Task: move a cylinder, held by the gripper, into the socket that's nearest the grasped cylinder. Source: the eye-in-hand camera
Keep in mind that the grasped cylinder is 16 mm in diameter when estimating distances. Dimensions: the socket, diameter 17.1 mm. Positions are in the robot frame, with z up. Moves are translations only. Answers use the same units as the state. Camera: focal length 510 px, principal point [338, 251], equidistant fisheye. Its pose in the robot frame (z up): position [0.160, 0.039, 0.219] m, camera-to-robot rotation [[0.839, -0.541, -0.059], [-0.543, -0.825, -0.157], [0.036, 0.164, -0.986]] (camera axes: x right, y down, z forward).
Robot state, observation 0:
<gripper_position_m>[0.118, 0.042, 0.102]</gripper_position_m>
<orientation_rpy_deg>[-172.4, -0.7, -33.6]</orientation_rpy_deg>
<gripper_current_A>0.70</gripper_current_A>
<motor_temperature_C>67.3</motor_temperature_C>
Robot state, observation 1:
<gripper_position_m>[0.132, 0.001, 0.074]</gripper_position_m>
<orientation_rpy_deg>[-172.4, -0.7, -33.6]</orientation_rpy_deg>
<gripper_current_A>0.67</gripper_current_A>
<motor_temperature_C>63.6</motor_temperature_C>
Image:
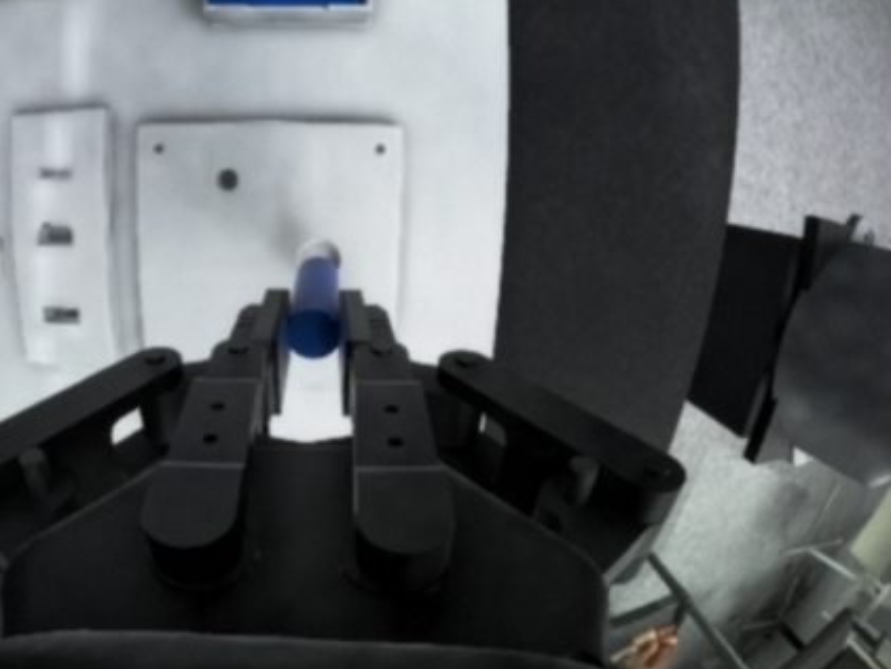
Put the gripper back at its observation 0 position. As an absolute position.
[0.118, 0.042, 0.102]
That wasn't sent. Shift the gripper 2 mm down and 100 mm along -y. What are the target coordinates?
[0.132, -0.099, 0.072]
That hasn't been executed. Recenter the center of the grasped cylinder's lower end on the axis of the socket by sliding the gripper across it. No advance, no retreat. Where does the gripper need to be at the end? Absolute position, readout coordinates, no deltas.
[0.134, 0.004, 0.074]
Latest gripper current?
0.67 A
